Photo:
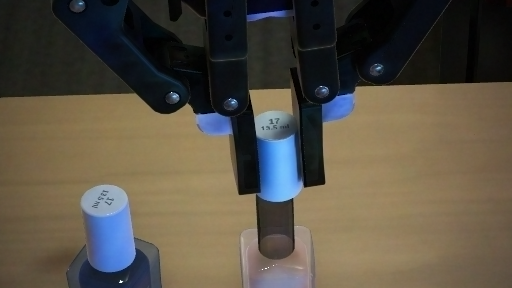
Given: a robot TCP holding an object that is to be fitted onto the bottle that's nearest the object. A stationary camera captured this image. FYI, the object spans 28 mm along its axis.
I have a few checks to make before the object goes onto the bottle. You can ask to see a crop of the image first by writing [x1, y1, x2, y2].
[220, 120, 360, 260]
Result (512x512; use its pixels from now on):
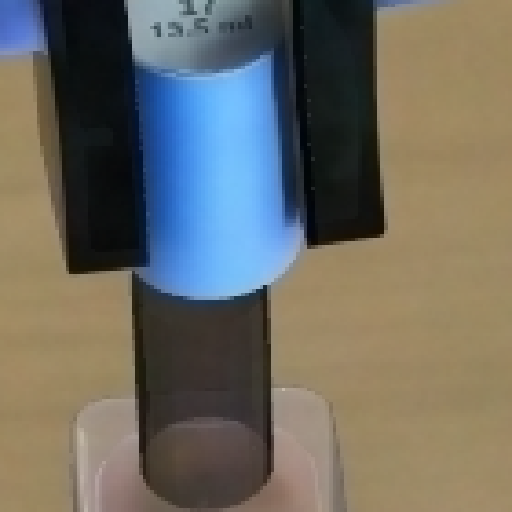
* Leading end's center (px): [211, 240]
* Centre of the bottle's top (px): [198, 278]
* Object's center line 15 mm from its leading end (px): [205, 121]
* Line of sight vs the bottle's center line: 47 degrees
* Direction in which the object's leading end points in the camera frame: [0.05, 0.76, 0.65]
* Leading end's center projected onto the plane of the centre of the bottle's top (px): [211, 249]
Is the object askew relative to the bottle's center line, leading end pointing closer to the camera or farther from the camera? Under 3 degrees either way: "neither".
neither
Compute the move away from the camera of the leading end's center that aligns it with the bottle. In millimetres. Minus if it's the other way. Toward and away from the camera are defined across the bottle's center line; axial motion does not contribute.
-4
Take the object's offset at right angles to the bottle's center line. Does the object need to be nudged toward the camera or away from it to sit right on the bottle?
Toward it
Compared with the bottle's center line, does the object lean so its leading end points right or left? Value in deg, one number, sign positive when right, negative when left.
0
